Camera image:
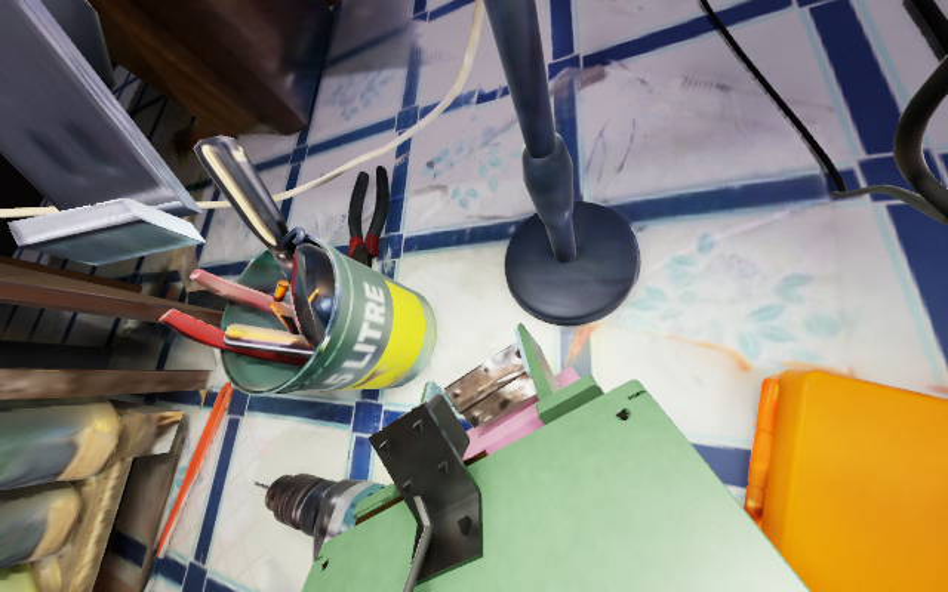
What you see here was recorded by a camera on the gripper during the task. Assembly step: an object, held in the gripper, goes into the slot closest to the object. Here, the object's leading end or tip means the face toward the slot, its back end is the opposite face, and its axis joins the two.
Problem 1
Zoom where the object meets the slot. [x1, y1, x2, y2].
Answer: [440, 330, 590, 480]
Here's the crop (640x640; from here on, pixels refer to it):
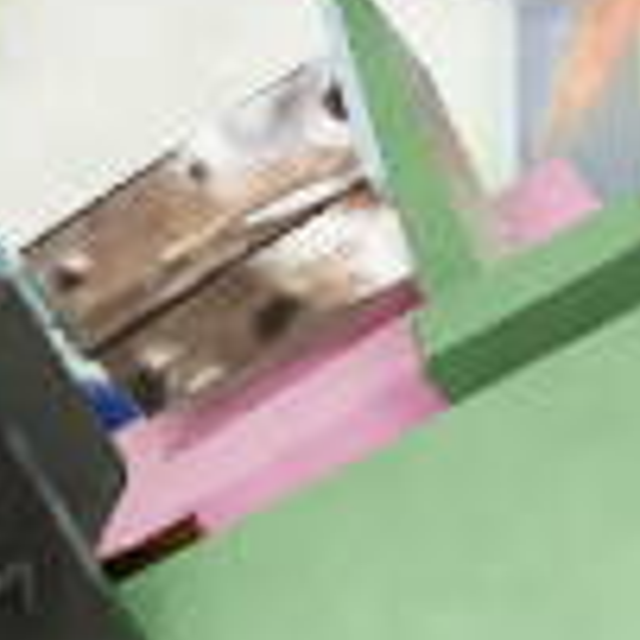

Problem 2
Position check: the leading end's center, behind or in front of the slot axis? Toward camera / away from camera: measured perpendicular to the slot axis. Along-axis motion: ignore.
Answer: in front

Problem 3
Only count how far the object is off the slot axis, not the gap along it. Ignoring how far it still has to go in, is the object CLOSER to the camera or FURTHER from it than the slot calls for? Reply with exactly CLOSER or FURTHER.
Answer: CLOSER

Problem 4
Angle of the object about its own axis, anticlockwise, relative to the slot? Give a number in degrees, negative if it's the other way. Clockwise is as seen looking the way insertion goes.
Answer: -4

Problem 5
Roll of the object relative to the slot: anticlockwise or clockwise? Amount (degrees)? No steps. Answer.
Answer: clockwise, 4°

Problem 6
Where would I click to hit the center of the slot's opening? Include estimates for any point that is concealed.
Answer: (334, 349)

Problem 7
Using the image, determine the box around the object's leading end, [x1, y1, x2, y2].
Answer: [147, 229, 497, 417]

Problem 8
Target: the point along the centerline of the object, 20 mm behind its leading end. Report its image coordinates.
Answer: (247, 234)

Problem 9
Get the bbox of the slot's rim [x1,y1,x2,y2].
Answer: [162, 240, 516, 456]

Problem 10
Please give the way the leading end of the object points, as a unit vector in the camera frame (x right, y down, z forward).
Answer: [0.58, 0.81, 0.09]

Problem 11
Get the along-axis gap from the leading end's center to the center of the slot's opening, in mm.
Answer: 9.5 mm

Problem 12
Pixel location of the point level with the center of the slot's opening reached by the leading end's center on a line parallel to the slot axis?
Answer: (347, 369)

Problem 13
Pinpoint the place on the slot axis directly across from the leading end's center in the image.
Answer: (302, 308)
